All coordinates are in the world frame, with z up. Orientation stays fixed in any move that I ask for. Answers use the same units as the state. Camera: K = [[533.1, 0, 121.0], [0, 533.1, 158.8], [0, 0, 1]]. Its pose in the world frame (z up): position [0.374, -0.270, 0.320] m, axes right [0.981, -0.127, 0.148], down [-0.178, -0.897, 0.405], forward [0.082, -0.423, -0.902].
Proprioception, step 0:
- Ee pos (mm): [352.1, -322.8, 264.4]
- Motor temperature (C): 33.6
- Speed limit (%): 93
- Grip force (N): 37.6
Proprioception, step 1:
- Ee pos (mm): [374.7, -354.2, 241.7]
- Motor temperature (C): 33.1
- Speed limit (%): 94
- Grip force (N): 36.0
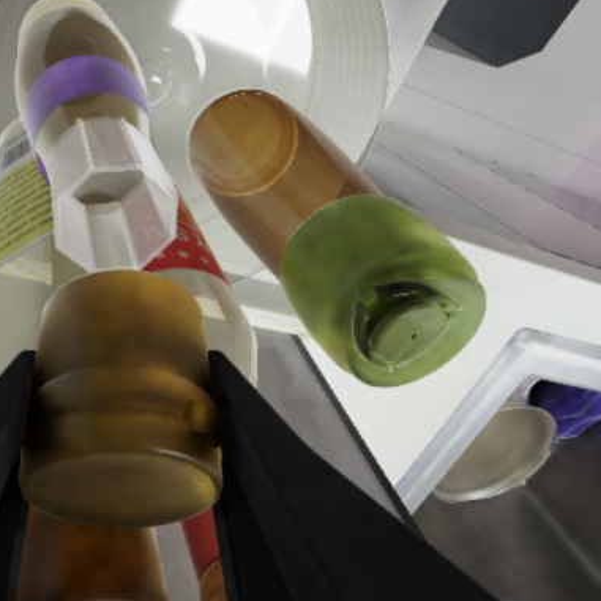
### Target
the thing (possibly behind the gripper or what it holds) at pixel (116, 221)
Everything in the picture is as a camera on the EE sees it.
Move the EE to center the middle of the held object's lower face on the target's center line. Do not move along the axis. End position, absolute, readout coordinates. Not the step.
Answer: [377.2, -336.2, 241.7]
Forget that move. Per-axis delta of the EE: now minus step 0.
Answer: [22.6, -31.4, -22.7]
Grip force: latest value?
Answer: 36.0 N
